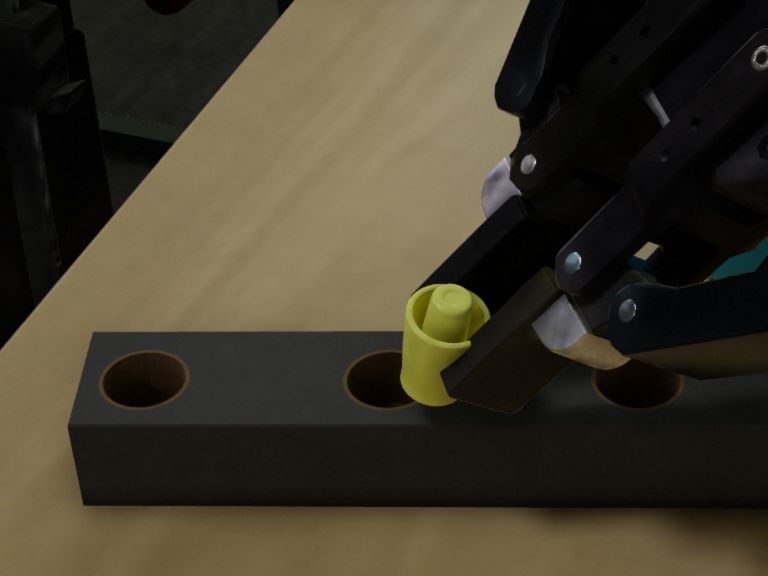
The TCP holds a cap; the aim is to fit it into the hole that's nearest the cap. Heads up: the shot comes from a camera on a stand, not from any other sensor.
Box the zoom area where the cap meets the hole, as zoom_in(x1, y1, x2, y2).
zoom_in(240, 180, 560, 500)
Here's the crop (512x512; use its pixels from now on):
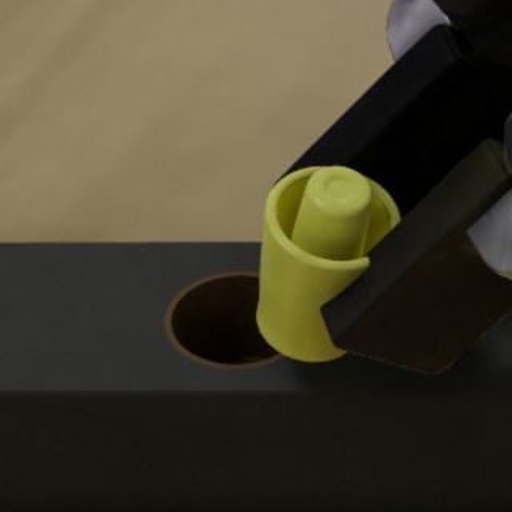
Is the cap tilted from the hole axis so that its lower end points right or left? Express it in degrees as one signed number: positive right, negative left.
-10
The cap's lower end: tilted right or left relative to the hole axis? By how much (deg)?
left, 10°
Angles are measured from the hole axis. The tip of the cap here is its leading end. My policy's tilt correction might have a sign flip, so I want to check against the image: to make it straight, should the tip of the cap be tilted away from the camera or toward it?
The tip should be tilted toward the camera.
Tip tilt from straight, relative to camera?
10° away from the camera.
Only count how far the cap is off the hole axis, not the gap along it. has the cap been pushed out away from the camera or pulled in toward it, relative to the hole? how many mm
pulled in toward the camera, 11 mm
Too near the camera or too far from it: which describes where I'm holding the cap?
Too near the camera.
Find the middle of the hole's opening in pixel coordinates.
(238,319)
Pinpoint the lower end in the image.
(308,320)
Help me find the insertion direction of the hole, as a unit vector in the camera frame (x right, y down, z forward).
[0.04, 0.78, 0.62]
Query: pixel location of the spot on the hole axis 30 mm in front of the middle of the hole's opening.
(229,156)
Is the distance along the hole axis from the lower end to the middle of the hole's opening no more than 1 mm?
no
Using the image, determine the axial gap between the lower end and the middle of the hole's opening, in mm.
9 mm
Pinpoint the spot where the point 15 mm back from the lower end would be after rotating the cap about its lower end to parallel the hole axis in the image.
(305,238)
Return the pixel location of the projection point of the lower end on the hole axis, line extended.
(235,272)
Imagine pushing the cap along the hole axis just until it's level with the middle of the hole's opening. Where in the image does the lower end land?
(310,368)
